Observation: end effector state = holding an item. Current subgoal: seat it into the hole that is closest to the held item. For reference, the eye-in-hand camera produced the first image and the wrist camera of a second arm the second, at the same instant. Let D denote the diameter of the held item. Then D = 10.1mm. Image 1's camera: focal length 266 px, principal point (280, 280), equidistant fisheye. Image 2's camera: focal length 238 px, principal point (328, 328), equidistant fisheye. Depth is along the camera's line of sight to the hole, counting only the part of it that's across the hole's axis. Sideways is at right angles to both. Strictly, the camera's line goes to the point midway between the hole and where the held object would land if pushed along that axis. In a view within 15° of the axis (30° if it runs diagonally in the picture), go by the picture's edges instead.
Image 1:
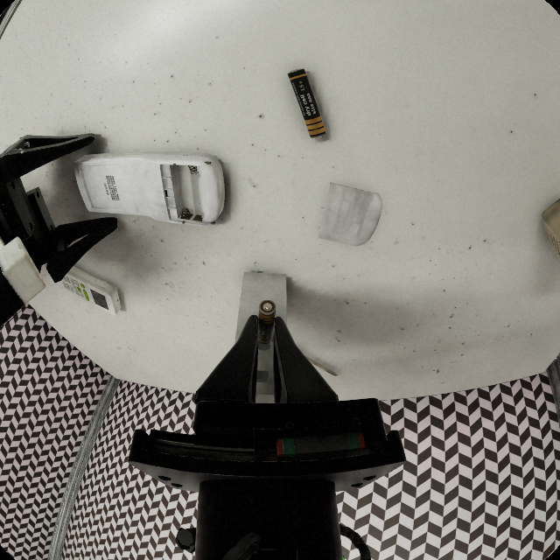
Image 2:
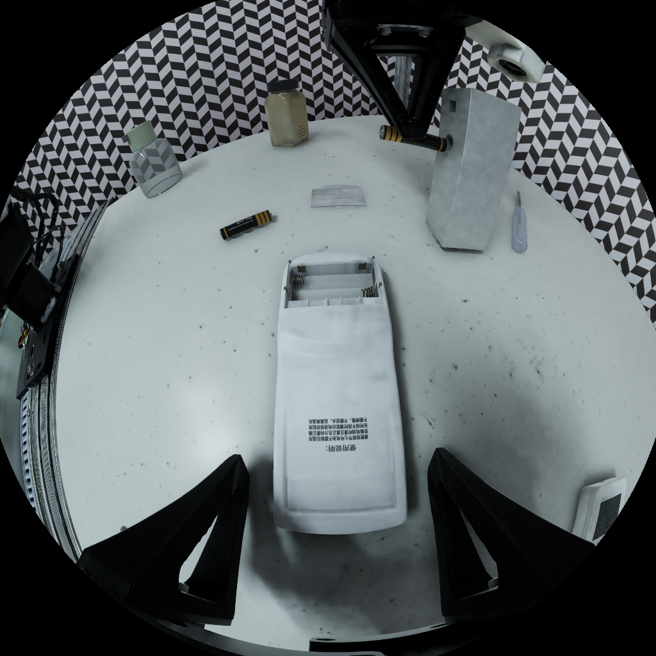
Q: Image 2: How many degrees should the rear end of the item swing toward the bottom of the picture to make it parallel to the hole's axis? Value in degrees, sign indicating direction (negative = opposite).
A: +5
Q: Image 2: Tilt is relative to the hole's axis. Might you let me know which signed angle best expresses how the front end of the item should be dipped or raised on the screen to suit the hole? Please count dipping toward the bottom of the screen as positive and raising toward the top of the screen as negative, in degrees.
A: -5°
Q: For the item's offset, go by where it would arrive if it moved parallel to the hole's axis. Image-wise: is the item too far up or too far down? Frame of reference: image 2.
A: Too far down
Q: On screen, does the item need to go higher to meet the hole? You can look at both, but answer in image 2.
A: Yes
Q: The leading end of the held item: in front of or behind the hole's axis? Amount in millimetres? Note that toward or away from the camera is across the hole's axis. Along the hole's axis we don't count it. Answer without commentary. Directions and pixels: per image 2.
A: Behind, 1.2 mm
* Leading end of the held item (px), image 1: (264, 338)
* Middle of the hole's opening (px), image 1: (263, 343)
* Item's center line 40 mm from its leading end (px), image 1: (267, 309)
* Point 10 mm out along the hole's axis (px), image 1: (263, 335)
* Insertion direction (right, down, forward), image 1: [-0.07, 0.69, 0.72]
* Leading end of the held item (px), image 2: (444, 145)
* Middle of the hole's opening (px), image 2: (448, 142)
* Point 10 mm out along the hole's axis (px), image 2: (434, 140)
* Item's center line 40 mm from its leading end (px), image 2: (385, 132)
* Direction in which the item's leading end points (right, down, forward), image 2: [1.00, 0.02, 0.03]
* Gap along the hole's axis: 2.0 mm
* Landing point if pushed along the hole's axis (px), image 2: (447, 146)
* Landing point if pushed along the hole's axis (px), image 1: (264, 339)
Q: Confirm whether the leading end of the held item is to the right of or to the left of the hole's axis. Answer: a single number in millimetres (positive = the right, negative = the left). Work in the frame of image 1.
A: +0.9
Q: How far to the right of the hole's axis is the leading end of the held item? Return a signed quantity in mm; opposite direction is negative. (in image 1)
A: +0.9
